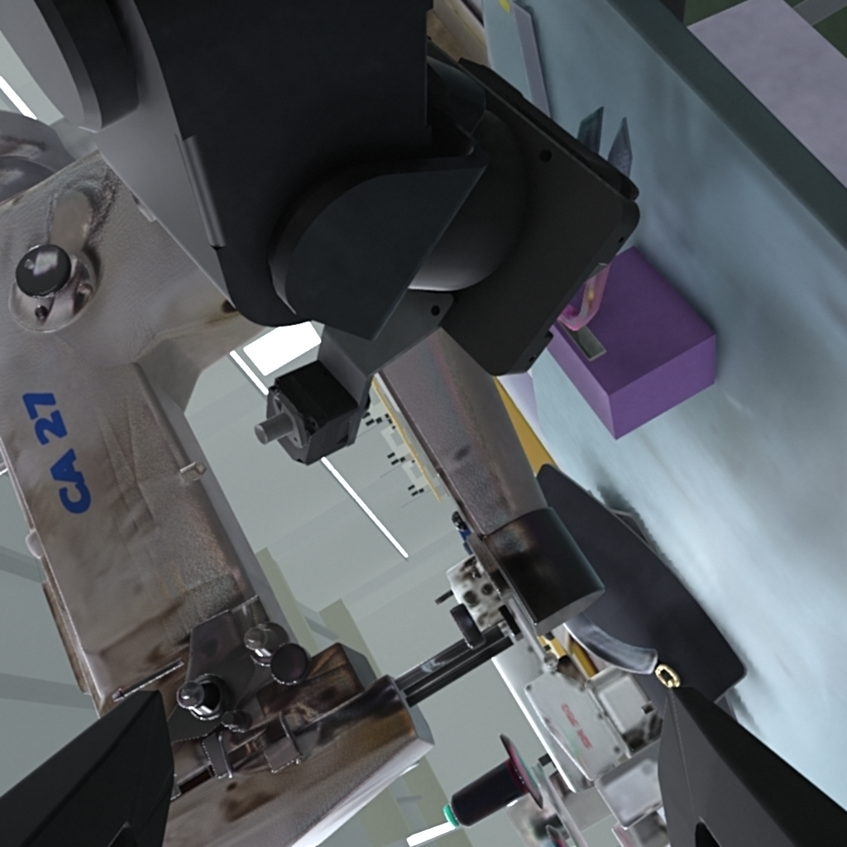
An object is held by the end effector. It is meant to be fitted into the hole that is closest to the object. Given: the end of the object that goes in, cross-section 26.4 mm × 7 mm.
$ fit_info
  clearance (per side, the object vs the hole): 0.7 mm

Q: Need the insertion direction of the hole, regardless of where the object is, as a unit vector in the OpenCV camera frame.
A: [0.26, 0.49, 0.83]
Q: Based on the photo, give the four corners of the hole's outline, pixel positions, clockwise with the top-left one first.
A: [558, 319], [573, 311], [604, 350], [589, 359]
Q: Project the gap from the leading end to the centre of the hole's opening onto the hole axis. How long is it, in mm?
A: 18.8 mm
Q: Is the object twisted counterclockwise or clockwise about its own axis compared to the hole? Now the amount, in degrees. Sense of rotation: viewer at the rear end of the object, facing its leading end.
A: 13 deg counterclockwise
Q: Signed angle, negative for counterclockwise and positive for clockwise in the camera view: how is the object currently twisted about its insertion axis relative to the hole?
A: -13°
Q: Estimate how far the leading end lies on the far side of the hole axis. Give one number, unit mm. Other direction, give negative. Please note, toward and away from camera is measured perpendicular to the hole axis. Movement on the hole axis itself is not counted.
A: -3.4
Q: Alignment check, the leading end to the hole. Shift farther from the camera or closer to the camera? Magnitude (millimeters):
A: 3.4 mm farther
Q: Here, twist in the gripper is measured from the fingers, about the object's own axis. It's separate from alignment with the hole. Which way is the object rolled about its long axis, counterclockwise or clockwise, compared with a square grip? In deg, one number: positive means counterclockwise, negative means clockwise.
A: -1
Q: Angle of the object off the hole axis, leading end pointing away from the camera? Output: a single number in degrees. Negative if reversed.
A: -5
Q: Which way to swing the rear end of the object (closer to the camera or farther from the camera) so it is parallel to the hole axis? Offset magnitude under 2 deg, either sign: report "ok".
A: closer
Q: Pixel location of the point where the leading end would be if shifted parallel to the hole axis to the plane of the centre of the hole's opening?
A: [572, 342]
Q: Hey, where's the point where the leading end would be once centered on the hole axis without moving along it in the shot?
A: [576, 310]
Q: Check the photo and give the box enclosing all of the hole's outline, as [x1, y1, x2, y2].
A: [558, 311, 604, 359]
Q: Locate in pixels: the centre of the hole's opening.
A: [581, 334]
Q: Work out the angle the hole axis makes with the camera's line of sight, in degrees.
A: 36
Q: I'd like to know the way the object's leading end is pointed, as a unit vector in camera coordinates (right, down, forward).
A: [-0.01, 0.60, 0.80]
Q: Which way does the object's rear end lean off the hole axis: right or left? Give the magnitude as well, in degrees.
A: 16 deg right
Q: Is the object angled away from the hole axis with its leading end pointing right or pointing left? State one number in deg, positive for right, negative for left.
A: -16
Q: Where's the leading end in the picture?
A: [567, 318]
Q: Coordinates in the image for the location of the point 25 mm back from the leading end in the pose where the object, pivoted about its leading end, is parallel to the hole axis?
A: [560, 284]
